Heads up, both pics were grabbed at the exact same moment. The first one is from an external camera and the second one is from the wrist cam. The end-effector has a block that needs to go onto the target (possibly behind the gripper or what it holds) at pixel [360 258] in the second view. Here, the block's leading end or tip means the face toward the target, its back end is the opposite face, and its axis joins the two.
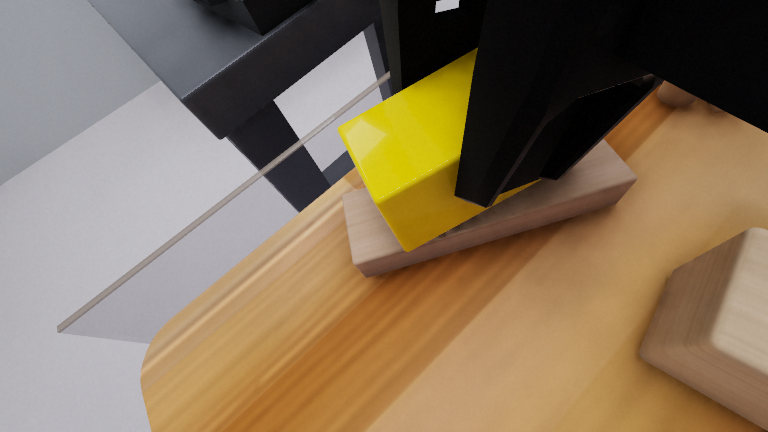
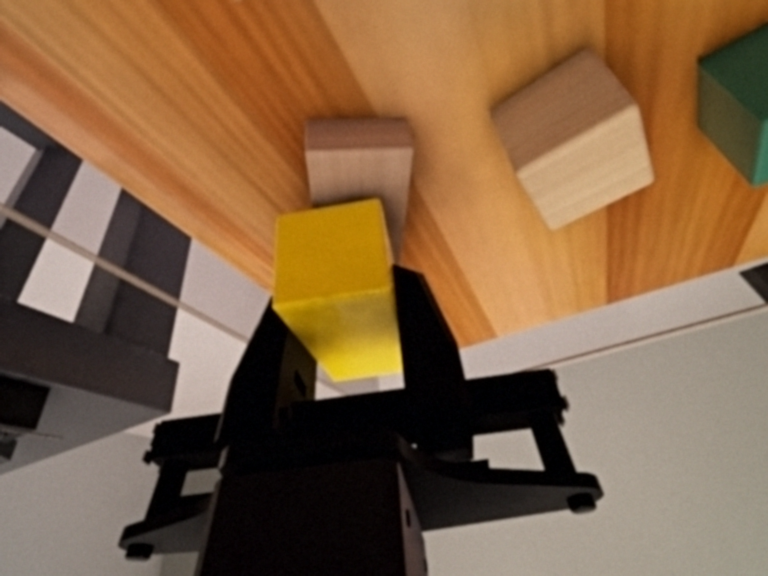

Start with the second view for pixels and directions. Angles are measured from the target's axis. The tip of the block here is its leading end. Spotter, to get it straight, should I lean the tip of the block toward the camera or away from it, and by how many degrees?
Away from the camera, 4°

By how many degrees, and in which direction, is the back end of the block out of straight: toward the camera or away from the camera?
4°, away from the camera

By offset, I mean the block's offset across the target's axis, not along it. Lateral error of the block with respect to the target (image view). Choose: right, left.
Left

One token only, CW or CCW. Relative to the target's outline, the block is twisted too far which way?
CCW
